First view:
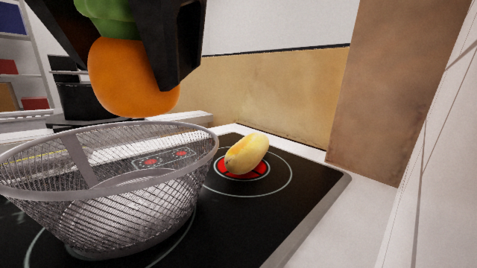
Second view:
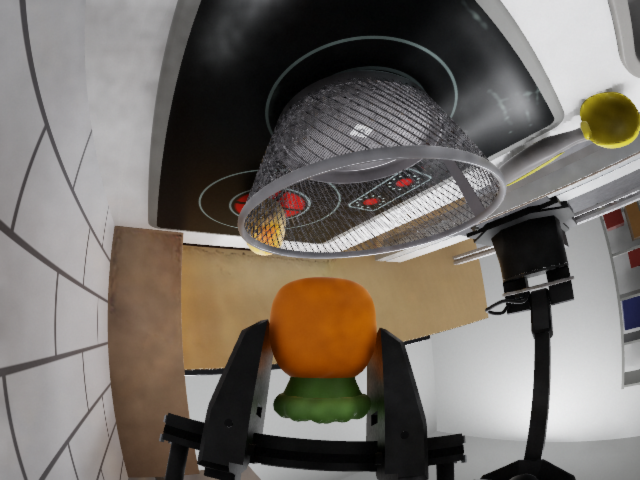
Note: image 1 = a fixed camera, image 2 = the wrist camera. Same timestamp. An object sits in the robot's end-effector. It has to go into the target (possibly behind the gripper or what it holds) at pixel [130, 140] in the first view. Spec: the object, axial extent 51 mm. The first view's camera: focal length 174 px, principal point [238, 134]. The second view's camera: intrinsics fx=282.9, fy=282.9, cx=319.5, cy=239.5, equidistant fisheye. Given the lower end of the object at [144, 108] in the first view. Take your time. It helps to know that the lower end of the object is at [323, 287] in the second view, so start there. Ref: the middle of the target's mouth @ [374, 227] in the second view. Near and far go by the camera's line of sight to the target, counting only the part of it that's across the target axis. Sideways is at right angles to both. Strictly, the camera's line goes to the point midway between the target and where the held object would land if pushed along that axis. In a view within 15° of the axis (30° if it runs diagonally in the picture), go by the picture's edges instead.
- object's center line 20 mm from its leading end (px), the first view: [138, 71]
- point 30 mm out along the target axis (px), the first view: [123, 97]
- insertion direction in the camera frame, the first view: [-0.04, 0.95, 0.32]
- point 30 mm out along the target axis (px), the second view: [383, 291]
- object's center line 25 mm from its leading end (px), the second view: [322, 351]
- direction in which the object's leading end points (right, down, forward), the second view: [0.01, -0.90, 0.44]
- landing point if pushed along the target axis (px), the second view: [317, 222]
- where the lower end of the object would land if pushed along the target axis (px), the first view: [150, 152]

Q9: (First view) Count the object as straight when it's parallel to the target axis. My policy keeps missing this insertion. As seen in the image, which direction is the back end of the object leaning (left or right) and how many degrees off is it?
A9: Left, 2.9 degrees

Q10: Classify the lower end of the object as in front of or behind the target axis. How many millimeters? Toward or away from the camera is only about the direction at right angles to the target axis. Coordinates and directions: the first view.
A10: 27 mm in front

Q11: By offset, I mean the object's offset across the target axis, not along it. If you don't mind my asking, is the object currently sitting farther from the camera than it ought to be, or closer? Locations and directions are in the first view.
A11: closer

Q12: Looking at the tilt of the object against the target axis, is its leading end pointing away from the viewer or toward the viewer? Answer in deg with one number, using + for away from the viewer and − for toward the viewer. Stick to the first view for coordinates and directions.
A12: 10.4

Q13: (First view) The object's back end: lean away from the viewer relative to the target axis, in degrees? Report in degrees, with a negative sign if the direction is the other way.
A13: -10.4

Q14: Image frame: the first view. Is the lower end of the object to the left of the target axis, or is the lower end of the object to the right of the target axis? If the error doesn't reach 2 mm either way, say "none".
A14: right
